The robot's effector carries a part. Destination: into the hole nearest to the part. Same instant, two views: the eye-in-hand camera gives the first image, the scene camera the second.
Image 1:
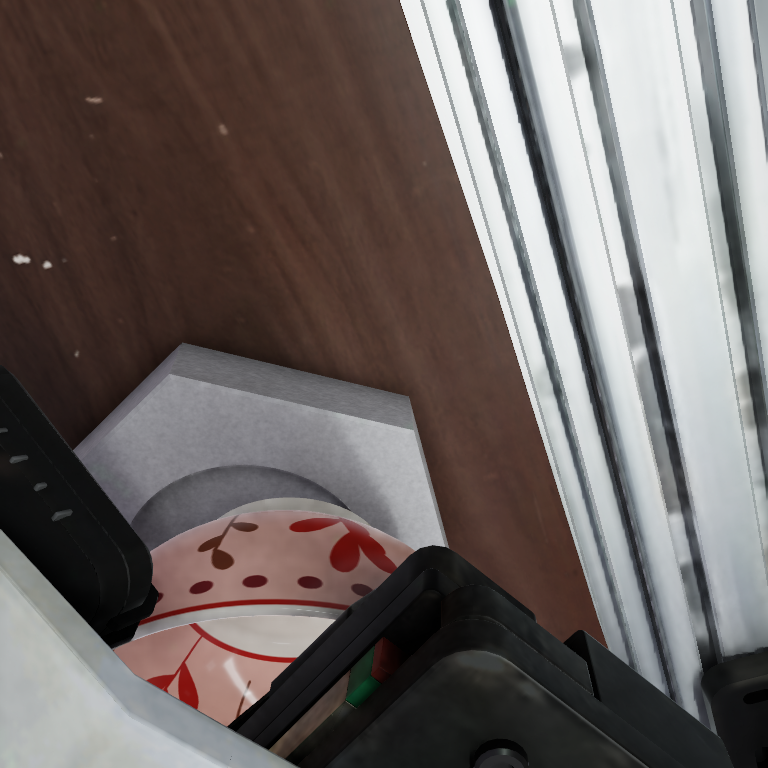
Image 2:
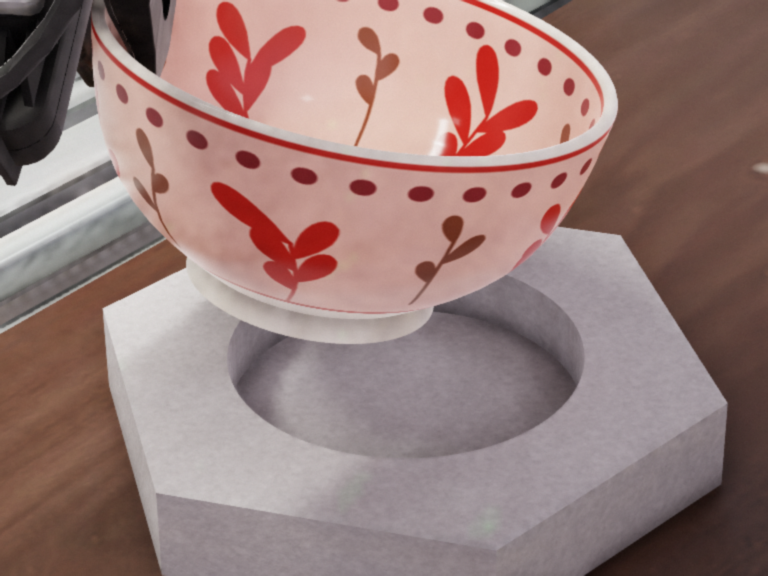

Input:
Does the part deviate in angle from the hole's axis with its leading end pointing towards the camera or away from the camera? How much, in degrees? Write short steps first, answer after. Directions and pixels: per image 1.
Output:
If it were straight, the part would be seen about 39° from end-on
It's seen about 52° from end-on
Its rear end leans 52 - 39 = 13° away from the camera, so its leading end points towards the camera
Final answer: towards, 13 degrees
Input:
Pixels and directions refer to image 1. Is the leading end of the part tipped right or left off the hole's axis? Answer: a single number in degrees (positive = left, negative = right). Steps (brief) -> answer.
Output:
Leading end at [292, 561]
30 mm back along its center line: [287, 651]
If it were straight, that would be at [286, 634]
The difference has a component of 2.9 px right
At about 3.78 px/mm, that's 2.9 / 3.78 = 0.8 mm
Its rear end leans asin(0.8 / 30) = 2° that way, so its leading end points left
Final answer: 2
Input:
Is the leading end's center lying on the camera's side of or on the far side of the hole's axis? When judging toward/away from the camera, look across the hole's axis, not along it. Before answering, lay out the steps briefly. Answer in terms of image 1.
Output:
Image 1: leading end at [292, 561], hole at [248, 570]
Image 2: leading end at [310, 281], hole at [405, 352]
Let g be the gap along the axis, d the offset away from image 1's camera, and s the offset to the right in image 1
s ≈ 13.0 mm
In image 1 it looks -4.1 mm out along the axis: 0.64 g + 0.77 d - 0.03 s = -4.1
In image 2 it looks -20.9 mm across the axis (right is positive): 0.93 d - 0.37 s = -20.9
Solving: g = 15.0 mm, d = -17.3 mm
Final answer: camera's side
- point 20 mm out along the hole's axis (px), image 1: [241, 614]
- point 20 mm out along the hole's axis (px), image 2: [405, 275]
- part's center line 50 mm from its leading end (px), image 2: [352, 73]
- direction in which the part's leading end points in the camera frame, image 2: [-0.19, 0.88, 0.44]
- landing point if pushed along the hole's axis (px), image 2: [312, 338]
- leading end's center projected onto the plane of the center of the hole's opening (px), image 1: [295, 530]
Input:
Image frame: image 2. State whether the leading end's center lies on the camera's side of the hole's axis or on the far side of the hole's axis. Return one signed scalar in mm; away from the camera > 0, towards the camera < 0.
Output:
6.1
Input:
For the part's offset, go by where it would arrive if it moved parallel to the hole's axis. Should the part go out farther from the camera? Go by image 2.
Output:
No
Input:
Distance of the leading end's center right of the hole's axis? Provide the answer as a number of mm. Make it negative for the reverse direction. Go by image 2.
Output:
-20.7
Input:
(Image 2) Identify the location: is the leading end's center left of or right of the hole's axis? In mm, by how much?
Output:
left, 20.7 mm
